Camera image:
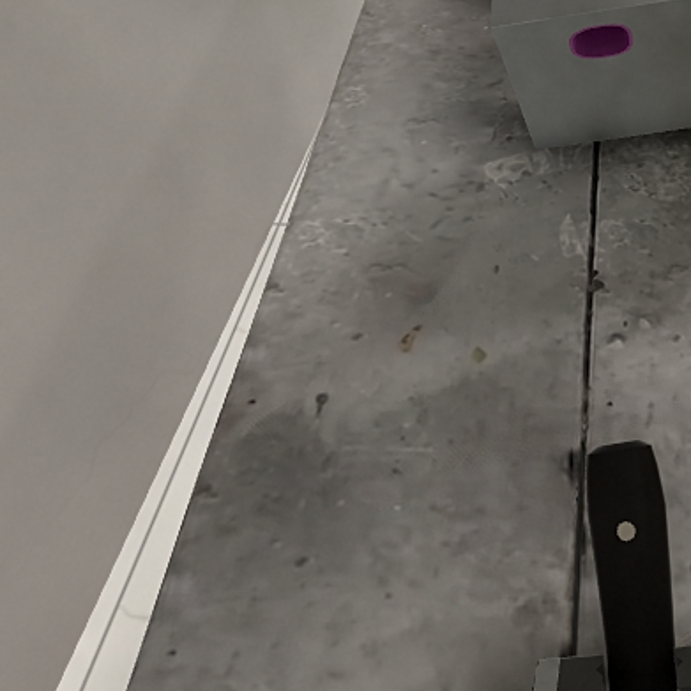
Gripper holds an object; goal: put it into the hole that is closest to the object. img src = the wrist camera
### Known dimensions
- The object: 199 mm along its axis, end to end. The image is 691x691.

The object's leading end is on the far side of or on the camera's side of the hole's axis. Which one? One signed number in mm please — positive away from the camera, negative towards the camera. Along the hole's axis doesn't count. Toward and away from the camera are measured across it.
+4

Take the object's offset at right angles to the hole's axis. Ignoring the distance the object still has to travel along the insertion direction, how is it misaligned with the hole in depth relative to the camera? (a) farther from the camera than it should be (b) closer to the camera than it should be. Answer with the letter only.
a

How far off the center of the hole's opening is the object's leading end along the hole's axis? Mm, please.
138 mm

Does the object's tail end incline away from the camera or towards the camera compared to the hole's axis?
away

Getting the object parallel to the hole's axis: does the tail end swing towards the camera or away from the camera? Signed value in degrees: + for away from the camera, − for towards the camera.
-23

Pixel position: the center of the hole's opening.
(601, 41)

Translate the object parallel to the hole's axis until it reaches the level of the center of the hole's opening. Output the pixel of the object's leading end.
(596, 50)

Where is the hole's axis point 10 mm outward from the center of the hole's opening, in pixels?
(602, 62)

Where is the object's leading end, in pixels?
(621, 441)
